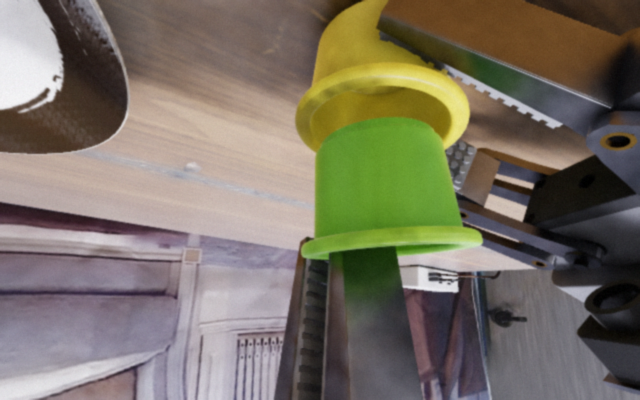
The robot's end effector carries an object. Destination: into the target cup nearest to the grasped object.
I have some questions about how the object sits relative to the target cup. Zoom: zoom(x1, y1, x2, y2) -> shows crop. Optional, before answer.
zoom(250, 50, 510, 310)
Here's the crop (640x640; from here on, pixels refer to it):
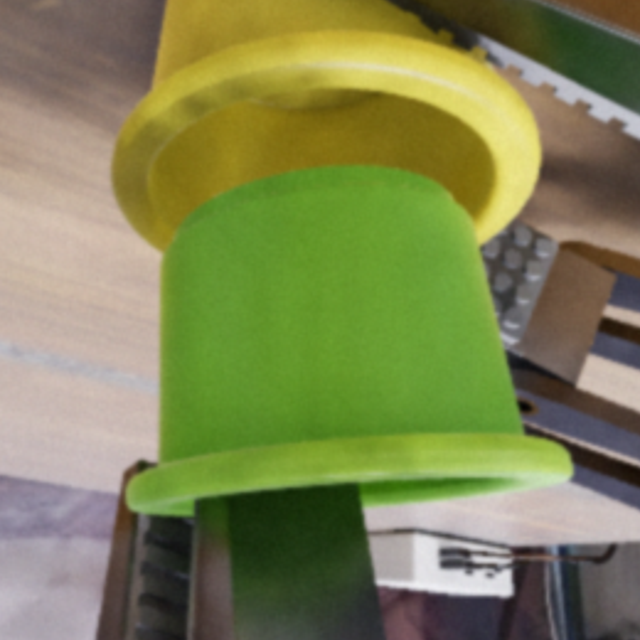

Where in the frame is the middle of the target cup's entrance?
[313, 206]

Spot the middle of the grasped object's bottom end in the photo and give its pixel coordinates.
[309, 235]

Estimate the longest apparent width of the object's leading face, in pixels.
287

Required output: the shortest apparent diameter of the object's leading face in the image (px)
116

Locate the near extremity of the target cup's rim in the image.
[315, 91]

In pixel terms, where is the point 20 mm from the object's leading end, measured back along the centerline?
[325, 383]

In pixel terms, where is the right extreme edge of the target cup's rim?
[494, 201]

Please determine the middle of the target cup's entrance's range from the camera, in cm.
10.3 cm

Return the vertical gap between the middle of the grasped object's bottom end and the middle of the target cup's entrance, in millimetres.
4.7

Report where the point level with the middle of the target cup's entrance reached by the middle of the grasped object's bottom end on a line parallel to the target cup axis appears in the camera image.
[309, 204]

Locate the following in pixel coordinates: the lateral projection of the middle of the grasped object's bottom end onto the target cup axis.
[313, 238]

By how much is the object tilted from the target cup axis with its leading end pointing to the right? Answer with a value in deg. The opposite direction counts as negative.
-6

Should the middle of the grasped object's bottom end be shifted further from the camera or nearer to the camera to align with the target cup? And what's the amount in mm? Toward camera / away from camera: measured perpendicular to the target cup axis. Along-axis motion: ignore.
0.6 mm further

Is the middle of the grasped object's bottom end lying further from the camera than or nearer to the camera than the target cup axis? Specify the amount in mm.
0.6 mm nearer

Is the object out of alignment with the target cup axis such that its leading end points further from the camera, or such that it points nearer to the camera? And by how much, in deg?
5° nearer
